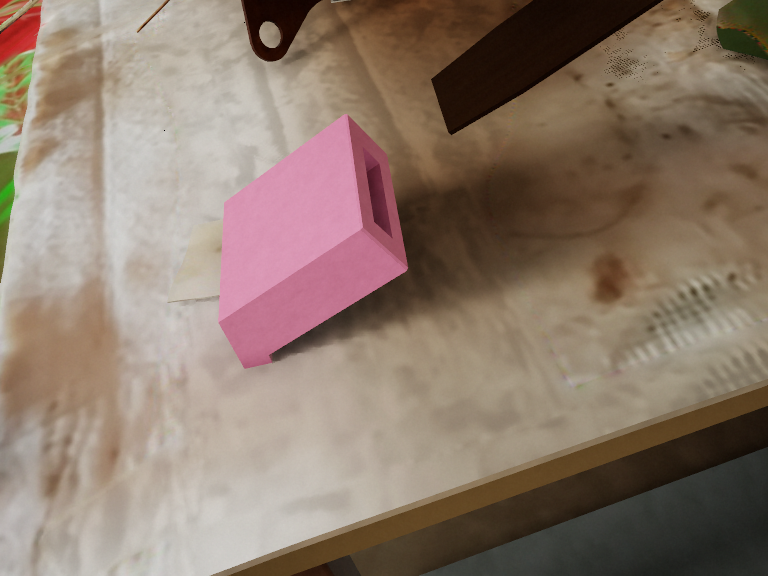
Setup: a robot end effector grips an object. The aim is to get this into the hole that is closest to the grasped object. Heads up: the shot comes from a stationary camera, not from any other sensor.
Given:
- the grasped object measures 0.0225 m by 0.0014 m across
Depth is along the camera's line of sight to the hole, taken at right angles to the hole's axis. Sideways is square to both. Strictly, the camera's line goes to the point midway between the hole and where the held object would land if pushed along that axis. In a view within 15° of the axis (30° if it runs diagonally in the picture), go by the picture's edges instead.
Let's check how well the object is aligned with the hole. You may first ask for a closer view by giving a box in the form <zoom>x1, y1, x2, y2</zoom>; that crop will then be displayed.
<zoom>270, 0, 620, 350</zoom>
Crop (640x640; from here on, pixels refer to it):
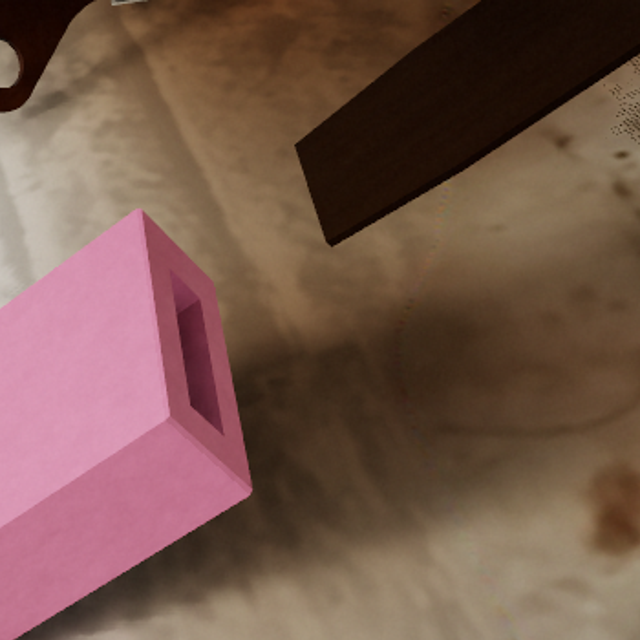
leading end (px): [312, 194]
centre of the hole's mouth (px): [195, 348]
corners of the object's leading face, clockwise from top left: [294, 144], [299, 149], [331, 248], [326, 242]
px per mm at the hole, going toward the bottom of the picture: 7.8
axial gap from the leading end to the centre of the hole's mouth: 0.020 m
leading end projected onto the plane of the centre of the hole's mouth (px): [197, 275]
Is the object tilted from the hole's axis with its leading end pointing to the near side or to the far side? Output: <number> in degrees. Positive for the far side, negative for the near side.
3
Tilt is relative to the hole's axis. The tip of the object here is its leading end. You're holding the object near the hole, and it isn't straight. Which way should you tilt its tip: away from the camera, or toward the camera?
toward
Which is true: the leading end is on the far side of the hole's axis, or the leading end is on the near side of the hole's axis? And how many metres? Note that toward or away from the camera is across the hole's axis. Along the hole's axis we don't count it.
far side, 0.018 m
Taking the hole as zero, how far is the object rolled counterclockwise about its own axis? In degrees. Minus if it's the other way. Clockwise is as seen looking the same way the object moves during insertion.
10
